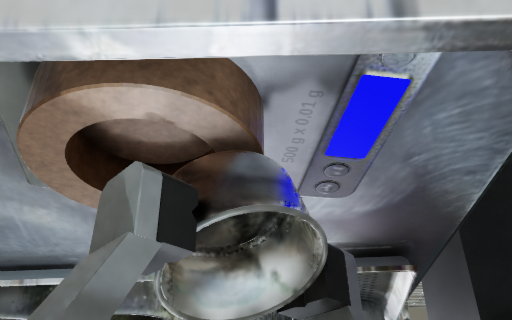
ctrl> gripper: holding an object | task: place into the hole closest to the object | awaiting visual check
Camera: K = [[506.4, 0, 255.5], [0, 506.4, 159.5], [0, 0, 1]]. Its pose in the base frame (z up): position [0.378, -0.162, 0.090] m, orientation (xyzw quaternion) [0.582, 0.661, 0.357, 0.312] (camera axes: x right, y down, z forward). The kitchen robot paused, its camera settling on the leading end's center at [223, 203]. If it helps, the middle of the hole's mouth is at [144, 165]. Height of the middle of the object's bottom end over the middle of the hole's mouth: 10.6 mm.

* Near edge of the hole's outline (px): [142, 119]
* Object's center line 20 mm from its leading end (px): [241, 259]
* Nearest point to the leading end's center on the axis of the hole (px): [139, 198]
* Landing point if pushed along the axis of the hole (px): [225, 170]
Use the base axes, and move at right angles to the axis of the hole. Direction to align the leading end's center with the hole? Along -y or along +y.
-y
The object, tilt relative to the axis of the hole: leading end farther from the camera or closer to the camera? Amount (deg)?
Farther, 18 degrees
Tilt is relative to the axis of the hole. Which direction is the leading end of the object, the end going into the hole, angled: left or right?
left
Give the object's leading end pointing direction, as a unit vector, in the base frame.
[0.30, -0.22, -0.93]
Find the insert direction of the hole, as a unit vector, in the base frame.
[0.00, 0.00, -1.00]
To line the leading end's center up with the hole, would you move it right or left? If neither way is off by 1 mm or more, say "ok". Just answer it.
Left
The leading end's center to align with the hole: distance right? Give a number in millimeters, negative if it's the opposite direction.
-23
